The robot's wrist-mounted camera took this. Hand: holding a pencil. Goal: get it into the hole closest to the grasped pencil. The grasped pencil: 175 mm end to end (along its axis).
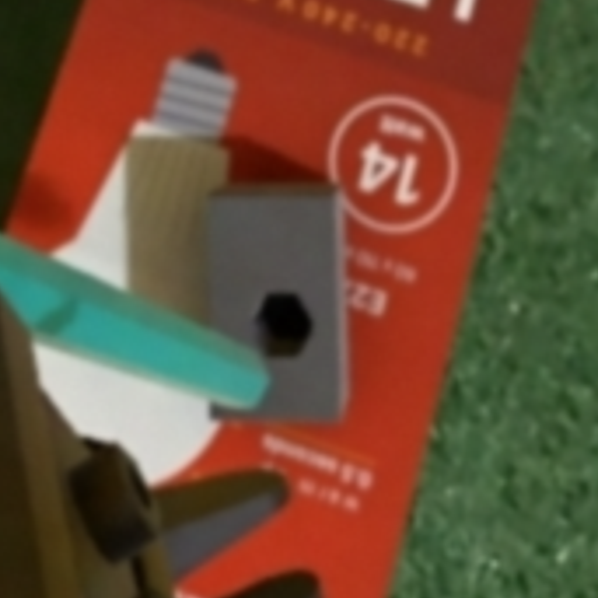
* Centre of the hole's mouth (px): (280, 325)

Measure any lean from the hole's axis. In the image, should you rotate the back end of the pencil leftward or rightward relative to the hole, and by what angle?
Rightward, 7°

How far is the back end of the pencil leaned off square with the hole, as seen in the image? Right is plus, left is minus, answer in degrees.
-7°

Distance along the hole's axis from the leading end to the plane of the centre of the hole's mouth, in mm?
Can't tell exactly from nearly end-on: about 17 to 51 mm. A look from the side would help.

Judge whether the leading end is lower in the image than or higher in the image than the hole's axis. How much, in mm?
Lower, 2.9 mm

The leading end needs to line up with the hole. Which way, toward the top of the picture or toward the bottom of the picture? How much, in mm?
Up, 2.9 mm

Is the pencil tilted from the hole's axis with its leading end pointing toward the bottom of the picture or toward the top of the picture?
Down

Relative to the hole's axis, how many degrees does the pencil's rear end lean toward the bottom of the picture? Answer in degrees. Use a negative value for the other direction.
-12
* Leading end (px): (241, 378)
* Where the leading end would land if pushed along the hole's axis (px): (261, 346)
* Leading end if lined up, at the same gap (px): (262, 354)
